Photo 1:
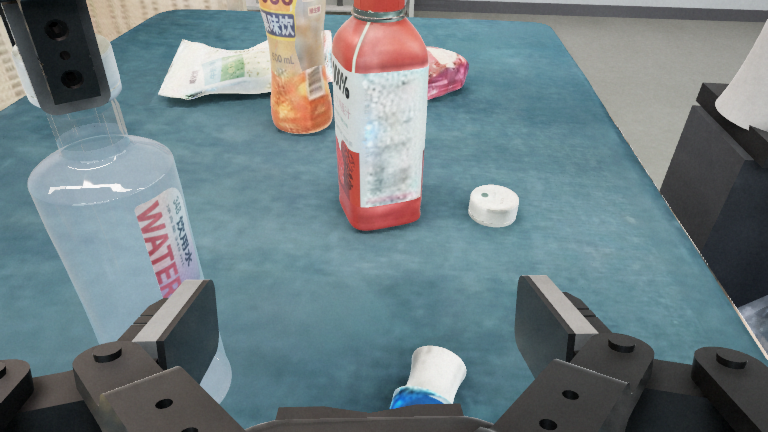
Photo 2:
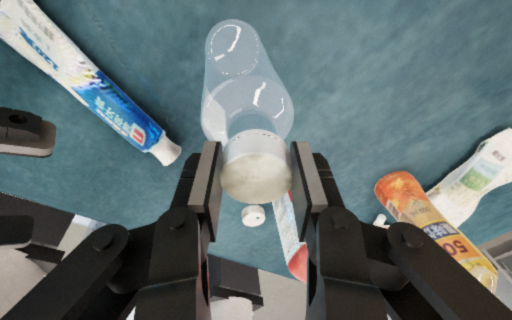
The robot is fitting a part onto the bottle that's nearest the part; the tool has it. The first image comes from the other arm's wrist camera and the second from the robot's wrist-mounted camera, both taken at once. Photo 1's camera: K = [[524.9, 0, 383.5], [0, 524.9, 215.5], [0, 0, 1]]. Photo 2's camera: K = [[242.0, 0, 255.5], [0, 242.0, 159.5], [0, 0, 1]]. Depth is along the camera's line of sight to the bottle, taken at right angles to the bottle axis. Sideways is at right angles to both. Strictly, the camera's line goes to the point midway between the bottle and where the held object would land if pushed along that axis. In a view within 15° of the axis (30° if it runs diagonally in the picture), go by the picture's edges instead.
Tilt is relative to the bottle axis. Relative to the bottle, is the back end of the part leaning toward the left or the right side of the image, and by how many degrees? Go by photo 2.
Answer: Toward the left side, 6.7 degrees
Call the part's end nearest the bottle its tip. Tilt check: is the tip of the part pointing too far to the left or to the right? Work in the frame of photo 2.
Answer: right
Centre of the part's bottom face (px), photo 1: (76, 91)
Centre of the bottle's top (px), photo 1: (81, 106)
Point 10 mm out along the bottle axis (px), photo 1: (73, 80)
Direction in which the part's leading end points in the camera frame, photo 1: [-0.10, 0.76, 0.64]
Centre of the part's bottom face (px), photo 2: (256, 155)
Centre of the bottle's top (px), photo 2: (254, 148)
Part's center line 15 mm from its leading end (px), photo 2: (256, 178)
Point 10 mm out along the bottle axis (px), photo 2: (256, 161)
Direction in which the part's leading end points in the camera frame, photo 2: [-0.01, -0.66, 0.75]
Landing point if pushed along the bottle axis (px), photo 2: (254, 148)
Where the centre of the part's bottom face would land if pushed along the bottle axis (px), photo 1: (81, 106)
